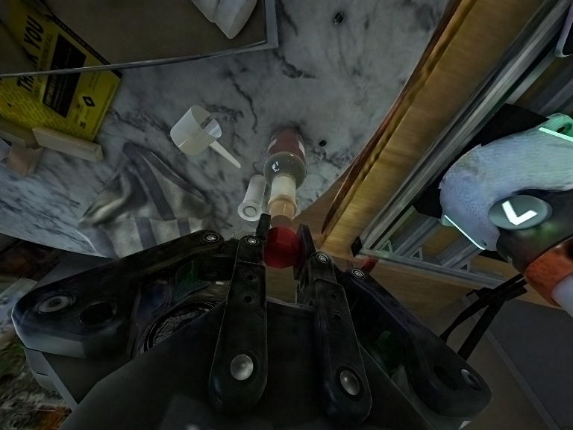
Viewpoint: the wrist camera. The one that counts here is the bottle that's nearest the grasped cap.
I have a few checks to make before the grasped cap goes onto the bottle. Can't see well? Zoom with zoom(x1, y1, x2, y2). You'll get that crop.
zoom(230, 190, 340, 300)
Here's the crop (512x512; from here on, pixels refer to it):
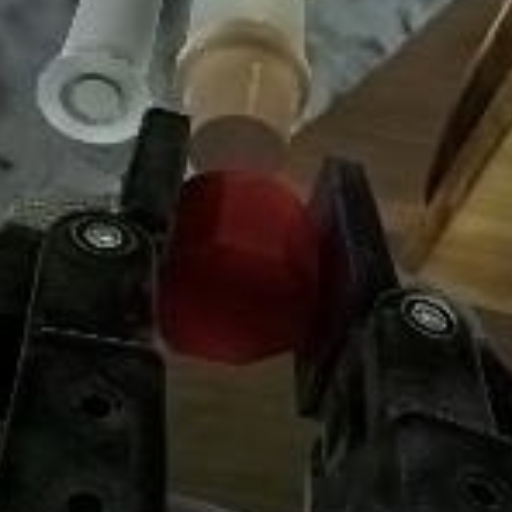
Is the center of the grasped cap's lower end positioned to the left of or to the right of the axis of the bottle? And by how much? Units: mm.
right, 0.6 mm
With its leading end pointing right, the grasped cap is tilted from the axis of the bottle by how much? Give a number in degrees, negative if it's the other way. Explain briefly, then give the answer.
Leading end at (234, 232)
10 mm back along its center line: (229, 282)
If it were straight, that would be at (231, 285)
The difference has a component of 1.8 px left
At about 7.2 px/mm, that's 1.8 / 7.2 = 0.2 mm
Its rear end leans asin(0.2 / 10) = 1° that way, so its leading end points right
Final answer: 1
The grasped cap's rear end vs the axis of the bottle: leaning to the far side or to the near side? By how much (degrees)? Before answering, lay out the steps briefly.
If it were straight, the grasped cap would be seen about 47° from end-on
It's seen about 44° from end-on
Its rear end leans 47 - 44 = 3° to the near side, so its leading end points to the far side
Final answer: near side, 3°
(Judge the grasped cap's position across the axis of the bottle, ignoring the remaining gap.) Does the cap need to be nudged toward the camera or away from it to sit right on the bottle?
Away from it
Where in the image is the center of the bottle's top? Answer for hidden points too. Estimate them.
(236, 153)
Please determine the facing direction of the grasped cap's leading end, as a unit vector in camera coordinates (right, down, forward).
[0.05, -0.59, 0.81]
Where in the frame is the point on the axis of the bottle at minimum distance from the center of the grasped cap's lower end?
(228, 270)
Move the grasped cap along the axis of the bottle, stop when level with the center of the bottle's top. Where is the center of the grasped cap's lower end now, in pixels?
(242, 116)
